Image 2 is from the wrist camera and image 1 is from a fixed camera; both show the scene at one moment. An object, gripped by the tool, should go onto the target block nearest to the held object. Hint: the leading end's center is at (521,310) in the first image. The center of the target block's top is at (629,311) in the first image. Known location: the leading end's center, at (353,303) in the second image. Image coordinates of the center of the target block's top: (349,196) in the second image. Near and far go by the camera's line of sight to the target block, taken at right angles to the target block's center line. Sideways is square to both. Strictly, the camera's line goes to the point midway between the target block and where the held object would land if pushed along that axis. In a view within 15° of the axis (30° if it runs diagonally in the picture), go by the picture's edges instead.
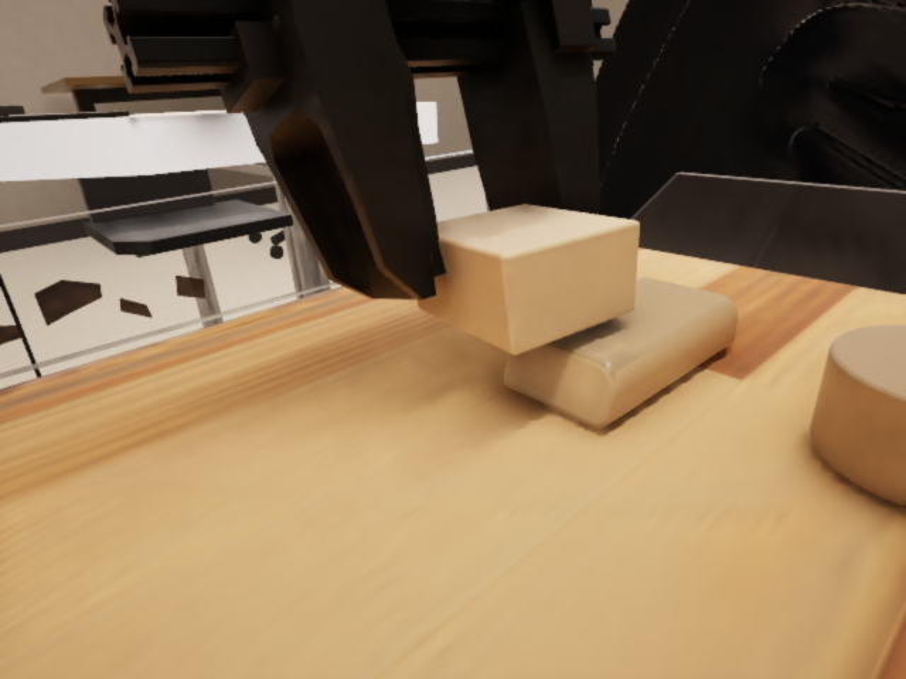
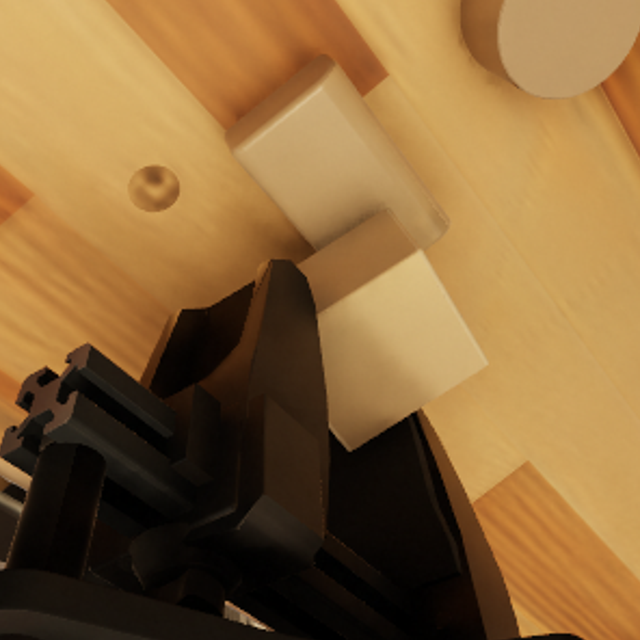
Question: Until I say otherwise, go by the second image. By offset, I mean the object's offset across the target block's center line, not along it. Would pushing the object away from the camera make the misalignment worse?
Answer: Yes

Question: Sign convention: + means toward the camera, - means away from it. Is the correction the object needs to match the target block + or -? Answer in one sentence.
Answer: The correction is +.

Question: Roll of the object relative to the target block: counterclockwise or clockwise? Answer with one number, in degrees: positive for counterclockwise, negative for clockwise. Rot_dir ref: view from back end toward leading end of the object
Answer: -6

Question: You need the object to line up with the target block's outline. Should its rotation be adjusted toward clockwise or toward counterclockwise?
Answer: It should be adjusted toward counterclockwise.

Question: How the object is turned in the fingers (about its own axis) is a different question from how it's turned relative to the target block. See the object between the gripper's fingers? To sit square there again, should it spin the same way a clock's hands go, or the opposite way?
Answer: It should spin the opposite way to a clock's hands, by 6°.

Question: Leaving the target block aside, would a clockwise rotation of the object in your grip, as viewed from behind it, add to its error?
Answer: Yes

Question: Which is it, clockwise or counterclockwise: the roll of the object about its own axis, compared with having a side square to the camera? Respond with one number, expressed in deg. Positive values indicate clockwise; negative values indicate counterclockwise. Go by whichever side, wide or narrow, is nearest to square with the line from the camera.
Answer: -5

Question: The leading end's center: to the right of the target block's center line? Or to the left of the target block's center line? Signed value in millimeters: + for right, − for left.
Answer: -10.0

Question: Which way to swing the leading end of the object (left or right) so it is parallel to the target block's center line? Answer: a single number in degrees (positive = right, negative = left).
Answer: -1
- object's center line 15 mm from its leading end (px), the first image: (519,230)
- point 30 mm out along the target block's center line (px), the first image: (641,143)
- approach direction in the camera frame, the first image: [0.06, 0.91, 0.42]
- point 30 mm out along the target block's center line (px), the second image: (417,285)
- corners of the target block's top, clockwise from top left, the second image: (230,153), (332,70), (452,233), (363,303)
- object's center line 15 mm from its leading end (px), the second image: (379,351)
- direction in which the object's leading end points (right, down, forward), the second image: [-0.25, -0.45, 0.86]
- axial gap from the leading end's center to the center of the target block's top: 2.1 mm
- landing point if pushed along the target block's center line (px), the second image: (349,297)
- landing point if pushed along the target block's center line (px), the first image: (521,321)

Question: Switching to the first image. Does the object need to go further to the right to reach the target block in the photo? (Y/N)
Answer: Y

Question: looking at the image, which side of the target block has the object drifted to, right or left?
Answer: left
